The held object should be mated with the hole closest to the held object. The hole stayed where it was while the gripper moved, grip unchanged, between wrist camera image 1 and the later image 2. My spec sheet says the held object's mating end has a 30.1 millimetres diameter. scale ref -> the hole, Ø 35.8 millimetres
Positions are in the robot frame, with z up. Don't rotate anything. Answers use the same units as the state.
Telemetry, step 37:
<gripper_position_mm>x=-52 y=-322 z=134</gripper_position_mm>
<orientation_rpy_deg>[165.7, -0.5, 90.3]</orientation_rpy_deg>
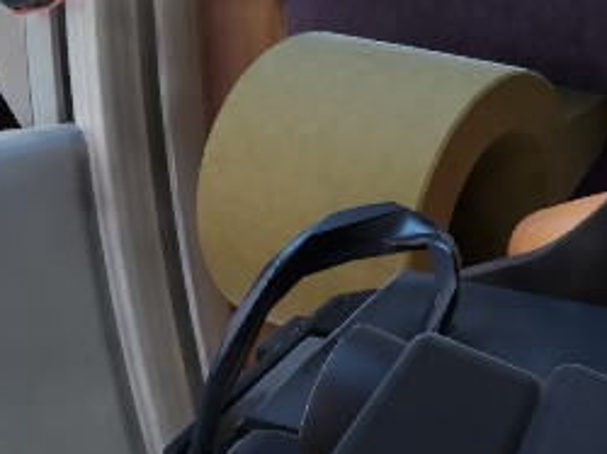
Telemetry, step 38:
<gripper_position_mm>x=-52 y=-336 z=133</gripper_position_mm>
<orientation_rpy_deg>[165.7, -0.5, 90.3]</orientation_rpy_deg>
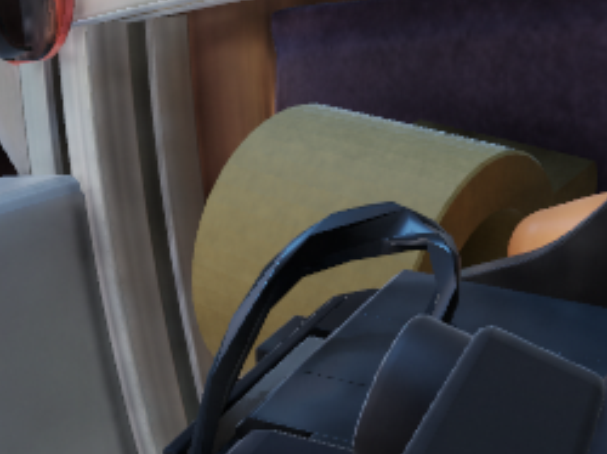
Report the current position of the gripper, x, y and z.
x=-52 y=-336 z=133
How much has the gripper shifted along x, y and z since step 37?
x=0 y=-14 z=-1
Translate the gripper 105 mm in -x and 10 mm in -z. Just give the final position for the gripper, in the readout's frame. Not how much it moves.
x=-157 y=-336 z=123
